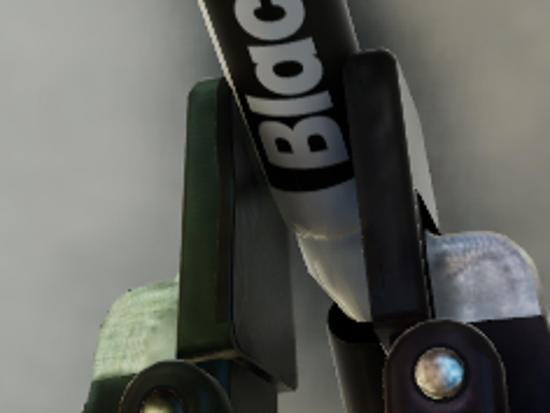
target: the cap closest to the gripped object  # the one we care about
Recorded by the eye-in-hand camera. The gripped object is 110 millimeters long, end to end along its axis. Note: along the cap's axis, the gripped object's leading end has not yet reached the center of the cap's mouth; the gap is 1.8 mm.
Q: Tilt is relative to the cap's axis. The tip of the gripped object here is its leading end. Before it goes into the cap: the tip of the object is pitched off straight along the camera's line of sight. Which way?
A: Away from the lens
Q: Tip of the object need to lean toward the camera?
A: Yes
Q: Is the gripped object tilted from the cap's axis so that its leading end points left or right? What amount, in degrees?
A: 2° right
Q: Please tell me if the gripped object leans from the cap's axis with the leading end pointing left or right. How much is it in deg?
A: 2° right
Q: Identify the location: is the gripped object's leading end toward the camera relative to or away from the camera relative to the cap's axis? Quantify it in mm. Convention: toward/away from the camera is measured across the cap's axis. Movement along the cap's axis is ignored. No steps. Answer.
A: 0.2 mm toward
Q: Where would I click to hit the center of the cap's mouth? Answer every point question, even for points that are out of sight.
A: [375, 310]
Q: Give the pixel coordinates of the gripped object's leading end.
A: [370, 302]
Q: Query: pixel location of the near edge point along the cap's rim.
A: [383, 341]
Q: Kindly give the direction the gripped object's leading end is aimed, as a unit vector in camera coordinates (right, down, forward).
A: [0.26, 0.85, 0.45]
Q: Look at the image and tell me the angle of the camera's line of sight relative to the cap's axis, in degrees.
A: 52
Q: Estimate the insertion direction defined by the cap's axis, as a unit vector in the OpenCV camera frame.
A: [0.24, 0.88, 0.41]
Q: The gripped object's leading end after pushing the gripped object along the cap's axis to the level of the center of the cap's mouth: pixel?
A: [373, 311]
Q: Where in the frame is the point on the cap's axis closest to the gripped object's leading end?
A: [372, 301]
